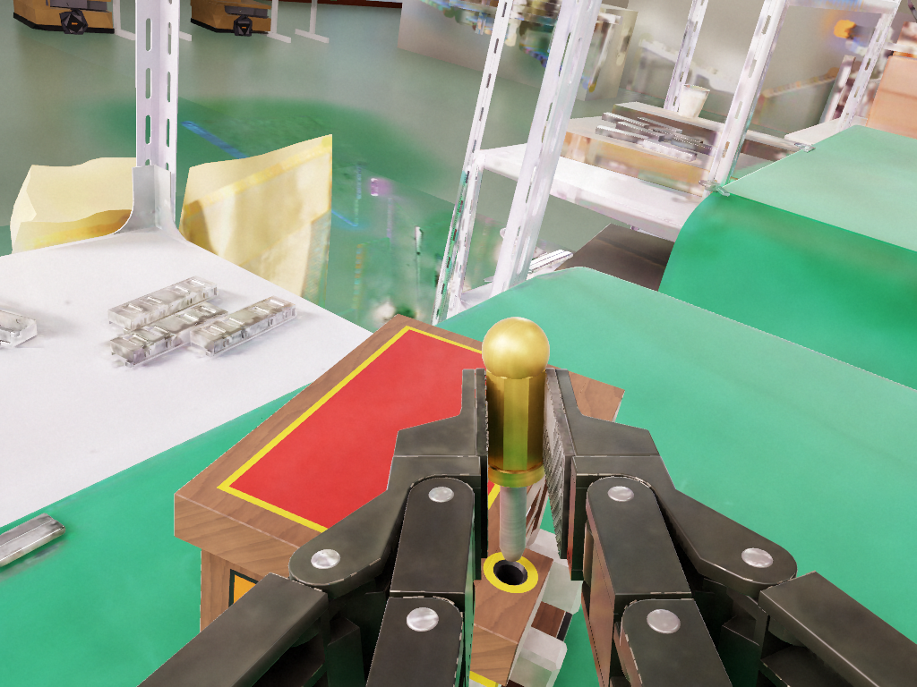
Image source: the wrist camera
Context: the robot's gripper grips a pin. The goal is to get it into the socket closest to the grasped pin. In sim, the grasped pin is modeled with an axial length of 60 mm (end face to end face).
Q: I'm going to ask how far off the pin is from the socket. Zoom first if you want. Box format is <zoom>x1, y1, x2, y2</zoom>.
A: <zoom>440, 470, 590, 620</zoom>
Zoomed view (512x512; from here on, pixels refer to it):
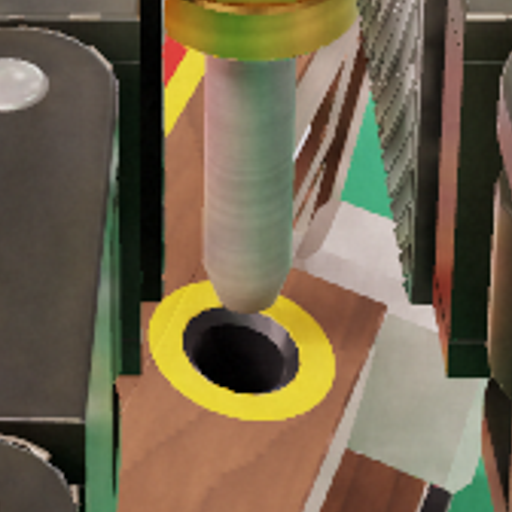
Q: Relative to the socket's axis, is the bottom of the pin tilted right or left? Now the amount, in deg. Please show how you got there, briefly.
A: Bottom at x=246, y=296
20 mm back along its center line: x=250, y=53
If it were straight, that would be at x=308, y=68
The difference has a component of 59.1 px left
At about 15.44 px/mm, that's 59.1 / 15.44 = 3.8 mm
Its back end leans asin(3.8 / 20) = 11° that way, so its bottom points right
Answer: Right, 11°
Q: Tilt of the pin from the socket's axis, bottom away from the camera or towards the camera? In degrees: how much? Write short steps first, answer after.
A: If it were straight, the pin would be seen about 48° from end-on
It's seen about 50° from end-on
Its back end leans 50 - 48 = 2° away from the camera, so its bottom points towards the camera
Answer: Towards, 2°
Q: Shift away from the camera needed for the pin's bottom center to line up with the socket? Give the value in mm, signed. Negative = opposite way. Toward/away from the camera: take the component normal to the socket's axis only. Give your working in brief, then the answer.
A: Bottom at x=246, y=296, socket at x=241, y=348
Gap along the axis ≈ 3.0 mm
Pushed straight in, it lands at x=238, y=329
Its miss has a component of 17.2 px away from the camera
Scale that way ≈ 10.14 px/mm
Offset = 17.2 / 10.14 = 1.7 mm
Answer: -1.7
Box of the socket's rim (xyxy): [190, 310, 293, 387]
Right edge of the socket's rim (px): x=293, y=364
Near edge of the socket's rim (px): x=231, y=385
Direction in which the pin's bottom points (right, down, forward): [0.02, 0.91, 0.41]
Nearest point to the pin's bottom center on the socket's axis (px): x=250, y=315
